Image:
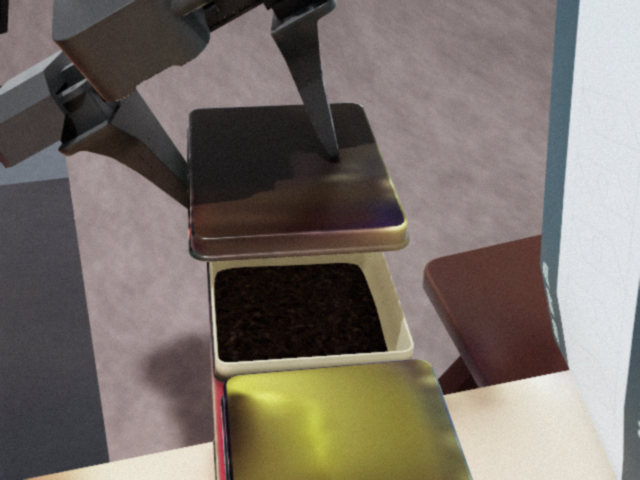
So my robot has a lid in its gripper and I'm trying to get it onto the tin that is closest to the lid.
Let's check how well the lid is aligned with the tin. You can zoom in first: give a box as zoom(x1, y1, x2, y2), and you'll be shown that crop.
zoom(100, 120, 450, 470)
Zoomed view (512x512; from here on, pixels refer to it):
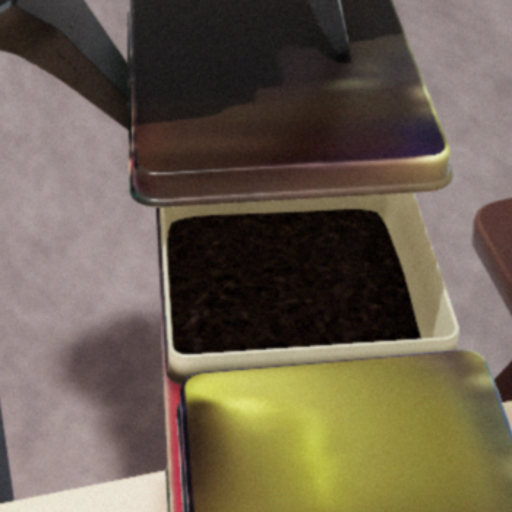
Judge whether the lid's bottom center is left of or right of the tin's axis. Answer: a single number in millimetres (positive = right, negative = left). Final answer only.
-7.4
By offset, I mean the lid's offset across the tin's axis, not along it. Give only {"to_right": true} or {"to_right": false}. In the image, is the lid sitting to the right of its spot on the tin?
{"to_right": false}
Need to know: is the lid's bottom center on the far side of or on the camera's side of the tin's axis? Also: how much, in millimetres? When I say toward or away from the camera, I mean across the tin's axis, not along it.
far side, 10.2 mm
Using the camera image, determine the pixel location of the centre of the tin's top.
(294, 227)
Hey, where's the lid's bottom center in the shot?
(274, 90)
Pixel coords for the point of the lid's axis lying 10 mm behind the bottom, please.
(274, 63)
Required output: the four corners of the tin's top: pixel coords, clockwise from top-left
(154, 136), (392, 125), (464, 339), (167, 359)
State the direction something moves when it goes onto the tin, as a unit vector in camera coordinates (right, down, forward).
[-0.03, 0.82, 0.57]
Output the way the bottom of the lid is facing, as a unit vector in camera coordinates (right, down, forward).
[-0.02, 0.83, 0.56]
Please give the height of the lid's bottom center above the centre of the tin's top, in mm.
47.9 mm
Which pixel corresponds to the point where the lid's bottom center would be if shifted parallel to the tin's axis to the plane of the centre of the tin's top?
(273, 209)
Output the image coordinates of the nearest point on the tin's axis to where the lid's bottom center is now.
(297, 107)
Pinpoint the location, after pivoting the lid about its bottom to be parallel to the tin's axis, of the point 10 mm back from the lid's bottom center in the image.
(275, 63)
